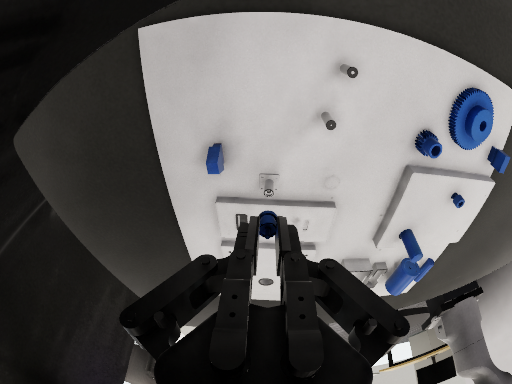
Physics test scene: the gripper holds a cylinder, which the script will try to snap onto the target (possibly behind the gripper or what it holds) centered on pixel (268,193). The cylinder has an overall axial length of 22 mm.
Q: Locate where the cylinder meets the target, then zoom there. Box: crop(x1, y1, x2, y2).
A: crop(230, 160, 330, 260)
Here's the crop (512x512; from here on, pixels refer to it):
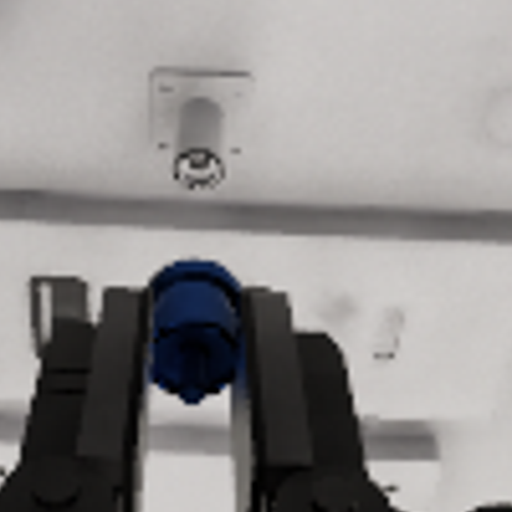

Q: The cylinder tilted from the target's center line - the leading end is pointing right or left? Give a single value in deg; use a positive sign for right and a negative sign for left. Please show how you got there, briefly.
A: Leading end at [192, 297]
20 mm back along its center line: [191, 384]
If it were straight, that would be at [187, 403]
The difference has a component of 3.0 px right
At about 7.66 px/mm, that's 3.0 / 7.66 = 0.4 mm
Its tail end leans asin(0.4 / 20) = 1° that way, so its leading end points left
=> -1

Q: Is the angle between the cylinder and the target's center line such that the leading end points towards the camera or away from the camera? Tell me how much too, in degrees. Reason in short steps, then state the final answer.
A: If it were straight, the cylinder would be seen about 44° from end-on
It's seen about 34° from end-on
Its tail end leans 44 - 34 = 10° towards the camera, so its leading end points away from the camera
=> away, 10 degrees
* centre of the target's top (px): [198, 172]
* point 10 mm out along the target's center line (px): [196, 211]
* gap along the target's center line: 29.5 mm
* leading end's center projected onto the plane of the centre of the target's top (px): [198, 172]
